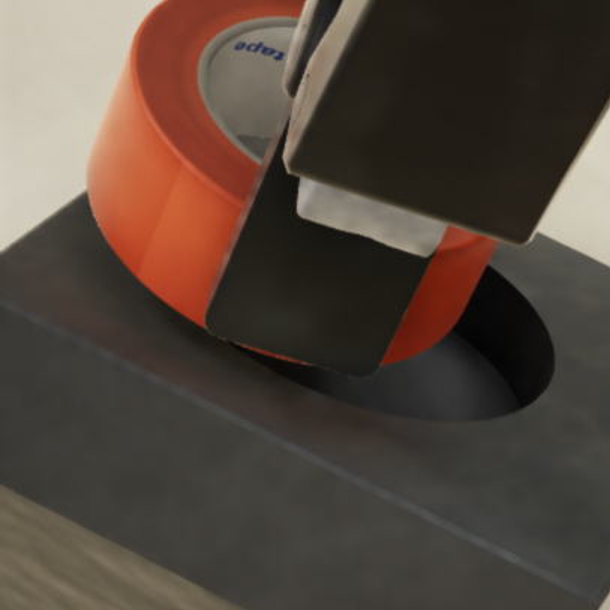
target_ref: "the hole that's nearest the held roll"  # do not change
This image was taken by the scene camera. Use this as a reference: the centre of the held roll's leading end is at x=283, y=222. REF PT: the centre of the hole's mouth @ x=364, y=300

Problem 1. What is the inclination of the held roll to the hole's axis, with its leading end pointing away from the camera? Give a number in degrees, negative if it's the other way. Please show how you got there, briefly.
If it were straight, the held roll would be seen about 63° from end-on
It's seen about 53° from end-on
Its rear end leans 63 - 53 = 10° nearer to the camera, so its leading end points further from the camera
=> 10
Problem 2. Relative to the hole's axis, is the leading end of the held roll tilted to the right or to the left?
Left
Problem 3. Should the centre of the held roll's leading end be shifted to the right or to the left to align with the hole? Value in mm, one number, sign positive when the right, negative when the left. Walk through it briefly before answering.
Leading end at x=283, y=222, hole at x=364, y=300
Gap along the axis ≈ 8.5 mm
Pushed straight in, it lands at x=263, y=278
Its miss has a component of 102.6 px to the left
Scale that way ≈ 7.71 px/mm
Offset = 102.6 / 7.71 = 13.3 mm
=> 13.3
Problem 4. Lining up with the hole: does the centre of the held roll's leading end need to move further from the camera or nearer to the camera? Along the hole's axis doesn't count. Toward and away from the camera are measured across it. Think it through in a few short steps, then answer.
Leading end at x=283, y=222, hole at x=364, y=300
Gap along the axis ≈ 8.5 mm
Pushed straight in, it lands at x=263, y=278
Its miss has a component of 13.3 px nearer to the camera
Scale that way ≈ 3.58 px/mm
Offset = 13.3 / 3.58 = 3.7 mm
=> Further
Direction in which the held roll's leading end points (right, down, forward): [-0.38, 0.72, 0.58]
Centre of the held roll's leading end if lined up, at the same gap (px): x=385, y=246
